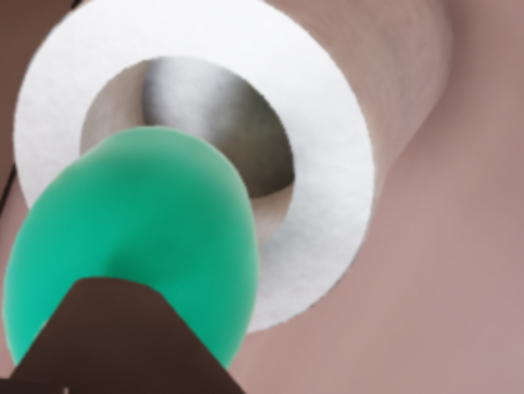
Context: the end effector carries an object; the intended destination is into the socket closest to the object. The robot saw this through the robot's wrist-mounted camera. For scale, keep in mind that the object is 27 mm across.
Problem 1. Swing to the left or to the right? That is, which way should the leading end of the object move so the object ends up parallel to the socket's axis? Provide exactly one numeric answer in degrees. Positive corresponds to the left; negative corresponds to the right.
-9
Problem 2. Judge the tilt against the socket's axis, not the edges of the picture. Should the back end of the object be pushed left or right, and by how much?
Left, 9°
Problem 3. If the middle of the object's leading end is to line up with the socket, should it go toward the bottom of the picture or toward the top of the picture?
up
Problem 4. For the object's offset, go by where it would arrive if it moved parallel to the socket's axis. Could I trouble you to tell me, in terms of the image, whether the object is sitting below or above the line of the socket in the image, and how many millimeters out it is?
Below, 4.5 mm
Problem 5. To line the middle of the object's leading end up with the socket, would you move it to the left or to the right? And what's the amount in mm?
right, 1.6 mm
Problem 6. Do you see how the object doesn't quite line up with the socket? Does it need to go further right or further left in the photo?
It needs to go further right.
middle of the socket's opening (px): (183, 164)
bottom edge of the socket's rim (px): (182, 268)
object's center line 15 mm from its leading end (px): (137, 267)
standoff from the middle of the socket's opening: 4.5 mm
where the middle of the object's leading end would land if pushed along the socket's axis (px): (171, 195)
